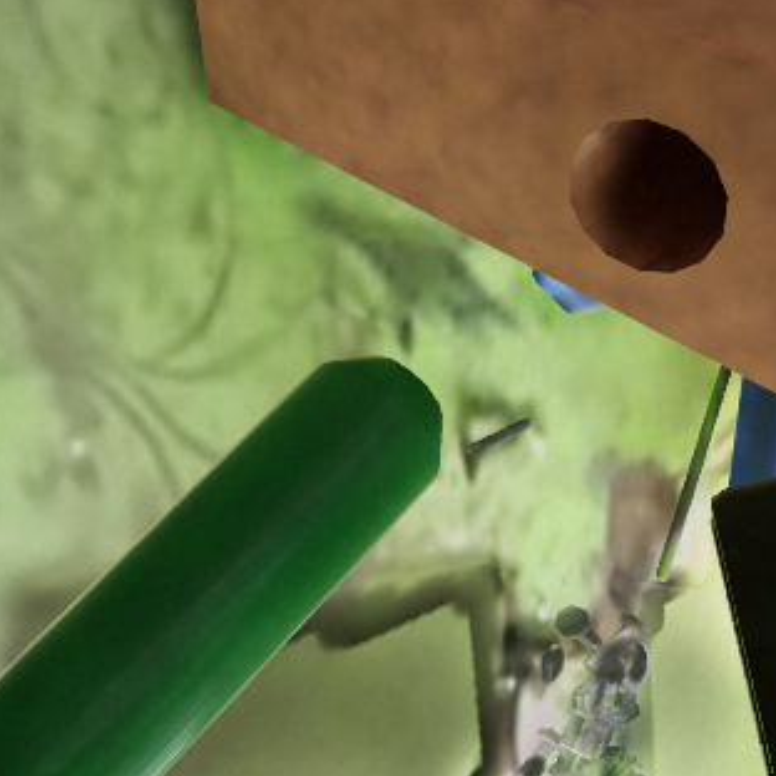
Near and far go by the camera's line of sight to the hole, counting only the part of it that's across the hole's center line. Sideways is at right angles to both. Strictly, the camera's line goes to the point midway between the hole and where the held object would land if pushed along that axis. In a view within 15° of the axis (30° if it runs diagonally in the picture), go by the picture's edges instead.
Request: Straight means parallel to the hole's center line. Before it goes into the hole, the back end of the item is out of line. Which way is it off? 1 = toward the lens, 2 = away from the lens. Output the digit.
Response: 2
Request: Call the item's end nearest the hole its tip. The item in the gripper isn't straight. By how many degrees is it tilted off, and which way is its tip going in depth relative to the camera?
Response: 5.2°, tip toward the camera
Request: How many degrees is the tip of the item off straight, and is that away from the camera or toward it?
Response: 5.2°, toward the camera
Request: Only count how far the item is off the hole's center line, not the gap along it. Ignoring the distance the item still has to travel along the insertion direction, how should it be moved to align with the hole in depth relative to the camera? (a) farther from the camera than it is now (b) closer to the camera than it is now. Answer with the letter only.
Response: b
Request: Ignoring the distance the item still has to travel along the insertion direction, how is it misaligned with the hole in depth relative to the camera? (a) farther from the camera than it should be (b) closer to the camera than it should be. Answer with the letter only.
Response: a
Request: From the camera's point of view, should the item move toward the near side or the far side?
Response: Toward the near side.
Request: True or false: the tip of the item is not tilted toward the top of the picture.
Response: False
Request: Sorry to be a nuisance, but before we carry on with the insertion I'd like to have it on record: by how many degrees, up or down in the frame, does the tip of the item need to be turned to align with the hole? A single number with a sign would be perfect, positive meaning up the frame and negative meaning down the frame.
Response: -3.9°
